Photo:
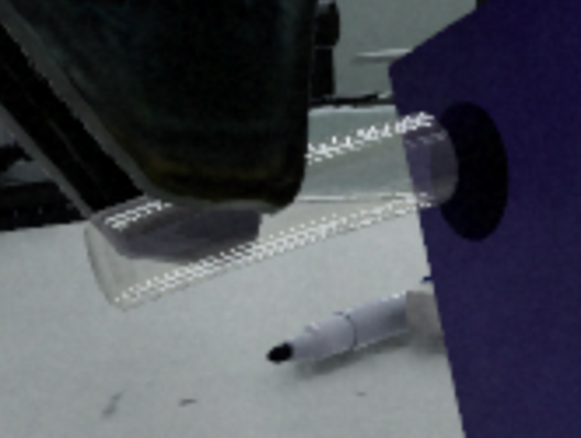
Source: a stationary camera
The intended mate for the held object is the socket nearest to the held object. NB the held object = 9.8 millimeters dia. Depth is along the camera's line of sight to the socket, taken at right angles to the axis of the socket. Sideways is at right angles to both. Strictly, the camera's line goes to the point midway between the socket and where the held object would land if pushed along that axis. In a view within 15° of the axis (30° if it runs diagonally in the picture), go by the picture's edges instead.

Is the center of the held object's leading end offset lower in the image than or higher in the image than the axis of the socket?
Higher
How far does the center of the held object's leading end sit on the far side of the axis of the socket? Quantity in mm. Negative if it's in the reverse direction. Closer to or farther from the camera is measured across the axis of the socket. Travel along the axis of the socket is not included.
4.1
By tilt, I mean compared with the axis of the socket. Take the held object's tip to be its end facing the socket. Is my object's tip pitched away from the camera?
Yes.
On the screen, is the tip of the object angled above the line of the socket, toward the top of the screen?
Yes
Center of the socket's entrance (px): (467, 171)
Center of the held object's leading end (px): (427, 158)
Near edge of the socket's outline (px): (508, 167)
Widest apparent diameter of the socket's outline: 140 px
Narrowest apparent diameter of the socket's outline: 78 px
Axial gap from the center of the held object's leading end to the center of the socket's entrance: 1.9 mm
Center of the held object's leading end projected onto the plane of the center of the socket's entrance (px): (443, 157)
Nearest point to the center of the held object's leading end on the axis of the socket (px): (451, 173)
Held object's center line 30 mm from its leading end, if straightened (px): (139, 204)
